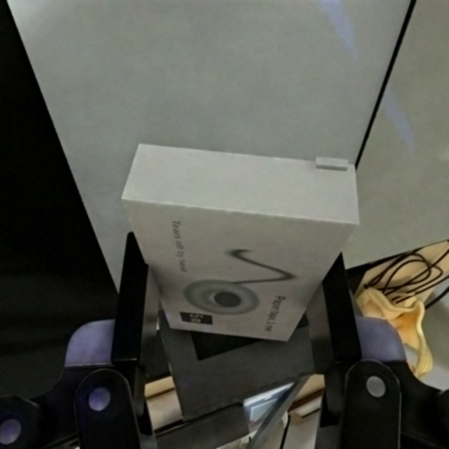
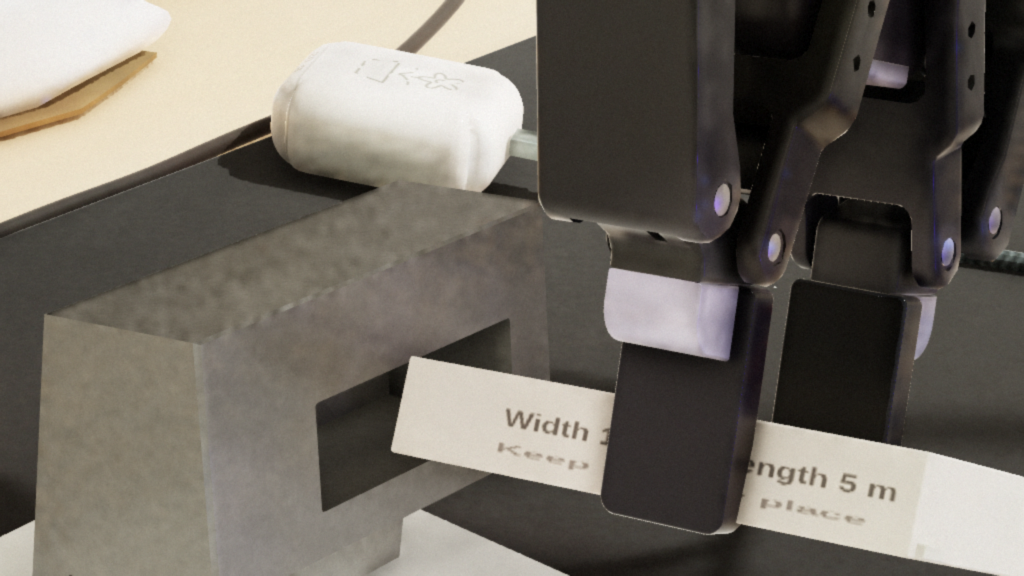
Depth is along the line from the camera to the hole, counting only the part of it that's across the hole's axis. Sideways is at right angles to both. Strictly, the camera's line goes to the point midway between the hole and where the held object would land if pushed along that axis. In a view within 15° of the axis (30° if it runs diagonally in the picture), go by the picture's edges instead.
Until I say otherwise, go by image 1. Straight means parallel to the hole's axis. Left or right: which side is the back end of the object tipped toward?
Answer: Left
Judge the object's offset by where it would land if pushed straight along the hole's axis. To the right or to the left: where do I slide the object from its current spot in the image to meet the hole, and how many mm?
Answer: To the right, 8.2 mm
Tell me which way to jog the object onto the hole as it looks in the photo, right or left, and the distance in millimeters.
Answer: Right, 8.2 millimeters
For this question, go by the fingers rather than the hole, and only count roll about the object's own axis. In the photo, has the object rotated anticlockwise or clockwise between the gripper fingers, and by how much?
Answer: It has rotated 7° clockwise between the fingers.
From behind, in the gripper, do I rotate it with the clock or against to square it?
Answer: against
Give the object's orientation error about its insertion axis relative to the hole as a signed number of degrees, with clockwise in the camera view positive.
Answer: 24°
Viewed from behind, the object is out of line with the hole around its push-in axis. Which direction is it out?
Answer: Clockwise
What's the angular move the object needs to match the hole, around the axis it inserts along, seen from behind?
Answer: 24 degrees counterclockwise
